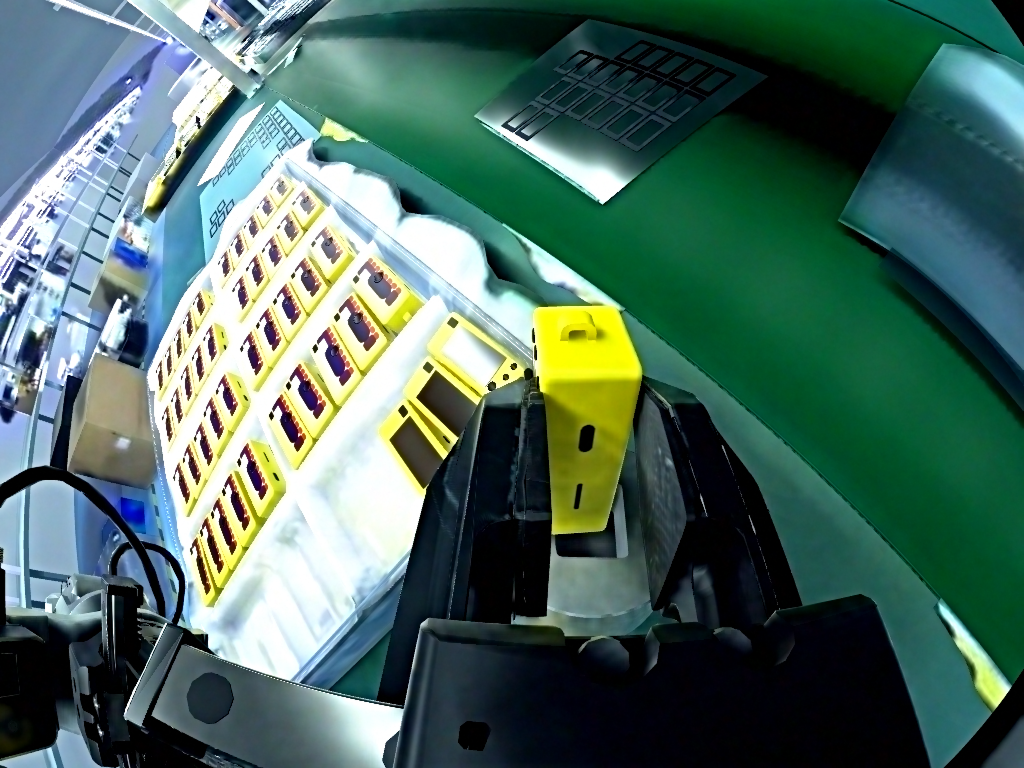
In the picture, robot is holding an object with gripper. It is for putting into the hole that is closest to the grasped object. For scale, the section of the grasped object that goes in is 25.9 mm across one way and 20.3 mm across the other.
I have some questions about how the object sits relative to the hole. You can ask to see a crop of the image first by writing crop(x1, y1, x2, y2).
crop(350, 230, 770, 650)
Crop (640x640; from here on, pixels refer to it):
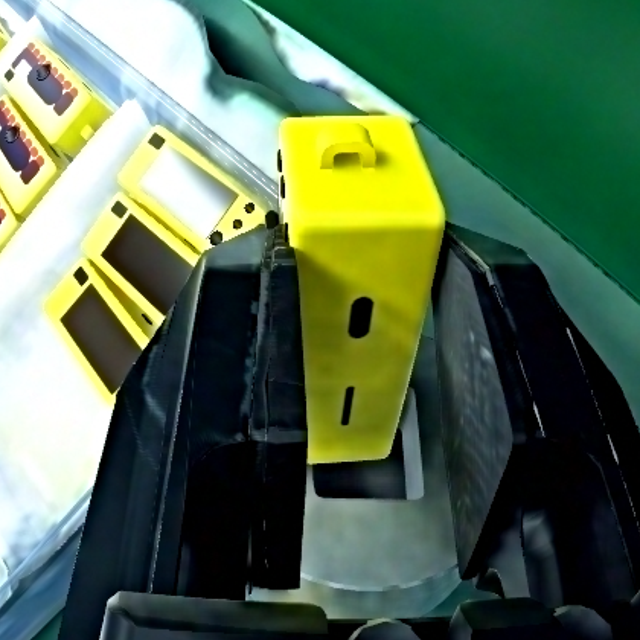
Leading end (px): (330, 411)
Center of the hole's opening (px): (366, 438)
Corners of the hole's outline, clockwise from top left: (314, 383), (414, 386), (424, 499), (312, 497)
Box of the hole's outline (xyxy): [312, 383, 424, 499]
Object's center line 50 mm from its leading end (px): (352, 218)
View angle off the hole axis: 33°
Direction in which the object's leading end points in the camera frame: [0.03, 0.75, 0.66]
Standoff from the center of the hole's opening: 1.4 mm
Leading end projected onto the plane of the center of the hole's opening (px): (330, 414)

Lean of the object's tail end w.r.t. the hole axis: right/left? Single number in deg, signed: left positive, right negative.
1

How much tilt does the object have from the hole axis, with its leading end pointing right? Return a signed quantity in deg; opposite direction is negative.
1

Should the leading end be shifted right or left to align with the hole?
Right

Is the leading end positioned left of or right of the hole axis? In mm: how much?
Left, 8.2 mm

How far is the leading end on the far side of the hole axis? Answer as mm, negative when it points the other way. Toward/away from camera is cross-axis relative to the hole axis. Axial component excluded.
4.0

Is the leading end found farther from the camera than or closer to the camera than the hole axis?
Farther

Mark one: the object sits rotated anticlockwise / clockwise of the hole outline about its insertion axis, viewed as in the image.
anticlockwise

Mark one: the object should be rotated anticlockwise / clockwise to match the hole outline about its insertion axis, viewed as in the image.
clockwise

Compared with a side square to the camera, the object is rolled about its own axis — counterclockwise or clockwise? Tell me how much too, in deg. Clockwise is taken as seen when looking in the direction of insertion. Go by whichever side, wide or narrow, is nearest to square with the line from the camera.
Counterclockwise, 12°

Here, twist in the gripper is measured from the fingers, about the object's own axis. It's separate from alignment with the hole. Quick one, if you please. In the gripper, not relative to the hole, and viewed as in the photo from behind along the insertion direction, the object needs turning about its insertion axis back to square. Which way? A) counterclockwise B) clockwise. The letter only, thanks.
B
